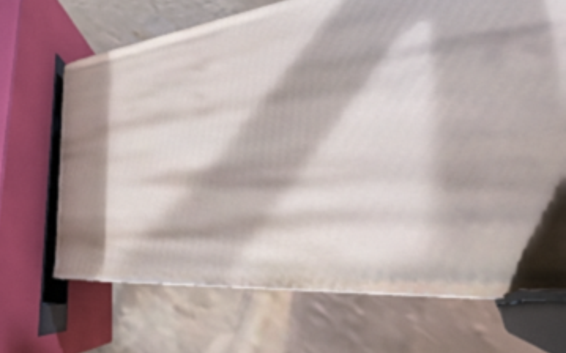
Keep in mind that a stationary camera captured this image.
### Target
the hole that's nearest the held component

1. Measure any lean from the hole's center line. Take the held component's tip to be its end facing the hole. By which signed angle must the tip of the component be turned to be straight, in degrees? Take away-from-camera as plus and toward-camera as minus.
+3°
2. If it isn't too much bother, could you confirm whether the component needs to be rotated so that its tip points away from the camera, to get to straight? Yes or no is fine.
Yes
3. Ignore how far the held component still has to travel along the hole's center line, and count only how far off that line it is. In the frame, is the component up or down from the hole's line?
It's up from the line in the frame.
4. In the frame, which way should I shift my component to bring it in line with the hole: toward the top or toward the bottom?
bottom
